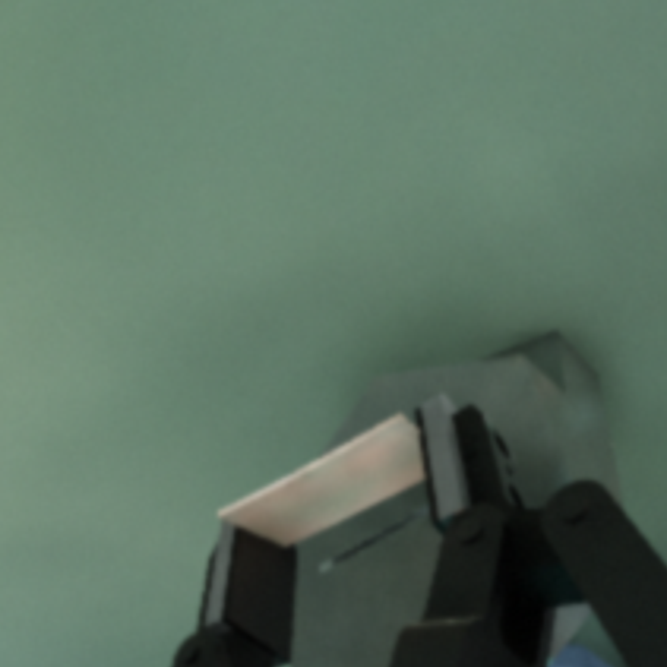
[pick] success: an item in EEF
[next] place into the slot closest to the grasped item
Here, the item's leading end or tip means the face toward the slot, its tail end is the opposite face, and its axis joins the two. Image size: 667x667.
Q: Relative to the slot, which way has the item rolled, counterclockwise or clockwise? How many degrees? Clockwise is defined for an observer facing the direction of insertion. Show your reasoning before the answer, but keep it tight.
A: Across its leading end, its midline runs from [285, 546] to [456, 460]
Matched to the slot, that would run from [285, 547] to [456, 459]
So it's rolled about 1° clockwise
Answer: clockwise, 1 degree

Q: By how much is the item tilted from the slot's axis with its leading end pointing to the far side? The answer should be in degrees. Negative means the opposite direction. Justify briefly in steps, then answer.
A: If it were straight, the item would be seen about 47° from end-on
It's seen about 39° from end-on
Its tail end leans 47 - 39 = 8° to the near side, so its leading end points to the far side
Answer: 8

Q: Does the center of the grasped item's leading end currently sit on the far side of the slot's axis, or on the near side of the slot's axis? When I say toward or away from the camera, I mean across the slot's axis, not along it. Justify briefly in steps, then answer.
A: Leading end at [365, 507], slot at [404, 522]
Gap along the axis ≈ 19.0 mm
Pushed straight in, it lands at [413, 530]
Its miss has a component of 11.6 px to the near side
Scale that way ≈ 2.77 px/mm
Offset = 11.6 / 2.77 = 4.2 mm
Answer: near side

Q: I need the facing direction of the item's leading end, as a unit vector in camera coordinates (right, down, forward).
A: [0.66, 0.45, 0.61]
